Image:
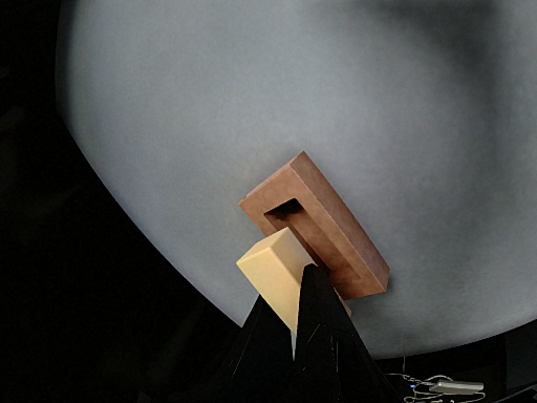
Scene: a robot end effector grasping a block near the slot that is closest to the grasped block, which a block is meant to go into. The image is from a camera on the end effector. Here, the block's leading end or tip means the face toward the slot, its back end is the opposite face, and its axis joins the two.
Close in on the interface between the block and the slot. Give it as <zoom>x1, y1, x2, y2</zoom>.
<zoom>220, 190, 410, 380</zoom>
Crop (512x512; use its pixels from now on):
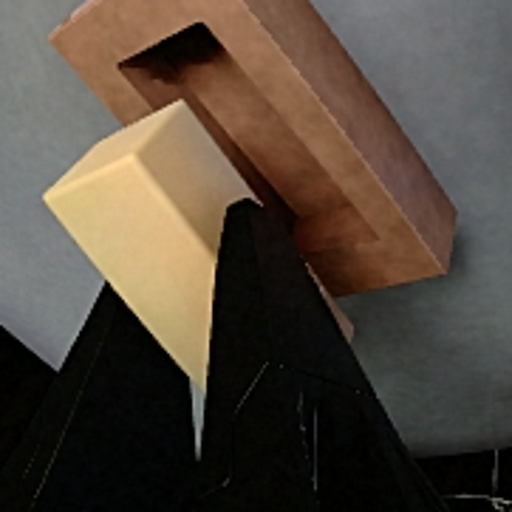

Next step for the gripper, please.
Swing the block's back end 14 deg further from the camera, pivoting on its leading end. Move the block 4 mm to the left and 4 mm nearer to the camera. Then guide it straight in.

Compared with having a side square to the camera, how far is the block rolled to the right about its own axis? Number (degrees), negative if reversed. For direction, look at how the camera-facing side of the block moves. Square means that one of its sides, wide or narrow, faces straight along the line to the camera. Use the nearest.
32
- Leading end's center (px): (230, 238)
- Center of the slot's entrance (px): (251, 156)
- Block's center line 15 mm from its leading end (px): (204, 286)
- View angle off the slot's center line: 47 deg
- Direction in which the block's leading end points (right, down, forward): [0.43, -0.31, 0.85]
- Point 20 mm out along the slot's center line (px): (215, 225)
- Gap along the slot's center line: 18 mm
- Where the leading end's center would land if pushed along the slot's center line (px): (262, 174)
